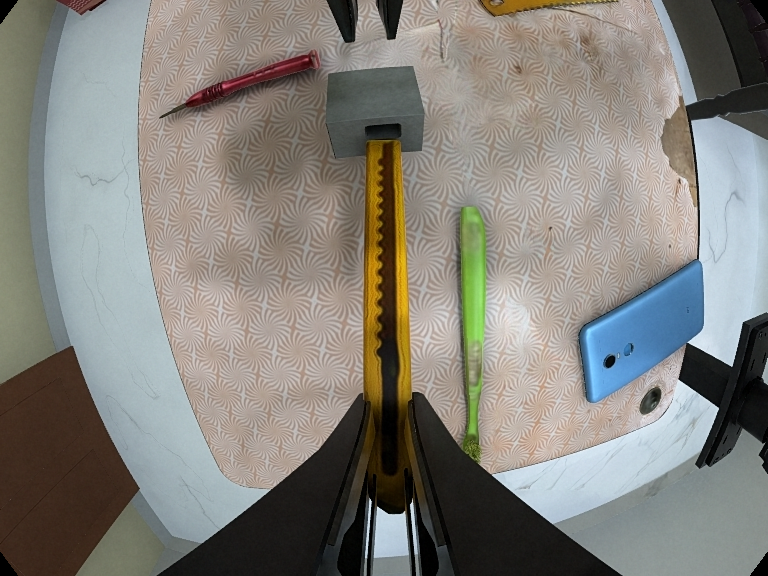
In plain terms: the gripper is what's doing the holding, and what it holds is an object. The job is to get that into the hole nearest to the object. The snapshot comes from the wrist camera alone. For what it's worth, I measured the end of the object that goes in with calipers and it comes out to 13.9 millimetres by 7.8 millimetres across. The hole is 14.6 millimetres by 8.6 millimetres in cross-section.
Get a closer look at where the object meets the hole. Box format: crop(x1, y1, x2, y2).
crop(300, 80, 470, 250)
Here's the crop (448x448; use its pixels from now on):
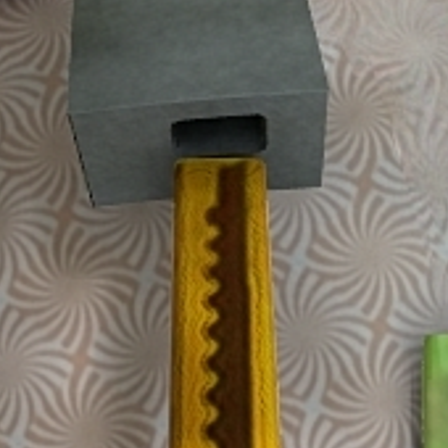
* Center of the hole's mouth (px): (219, 136)
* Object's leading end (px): (219, 171)
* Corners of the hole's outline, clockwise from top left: (168, 121), (267, 113), (267, 151), (174, 159)
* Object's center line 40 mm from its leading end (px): (223, 389)
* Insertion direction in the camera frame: [-0.07, -0.95, 0.29]
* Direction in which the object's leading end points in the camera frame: [-0.01, -0.94, 0.34]
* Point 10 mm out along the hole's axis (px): (224, 183)
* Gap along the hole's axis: 3 mm
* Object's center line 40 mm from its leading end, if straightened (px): (241, 395)
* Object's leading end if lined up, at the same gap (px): (220, 148)
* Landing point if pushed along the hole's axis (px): (218, 159)

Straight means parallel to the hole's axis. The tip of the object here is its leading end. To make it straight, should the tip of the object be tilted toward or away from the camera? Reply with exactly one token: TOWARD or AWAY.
TOWARD

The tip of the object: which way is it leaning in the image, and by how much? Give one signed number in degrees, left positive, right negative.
-3°

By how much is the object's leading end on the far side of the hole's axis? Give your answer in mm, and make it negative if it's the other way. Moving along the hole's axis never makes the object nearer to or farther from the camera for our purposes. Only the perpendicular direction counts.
5

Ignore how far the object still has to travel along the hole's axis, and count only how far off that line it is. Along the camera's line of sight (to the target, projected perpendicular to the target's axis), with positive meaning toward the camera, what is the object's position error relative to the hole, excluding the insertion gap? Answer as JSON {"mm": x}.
{"mm": -5}
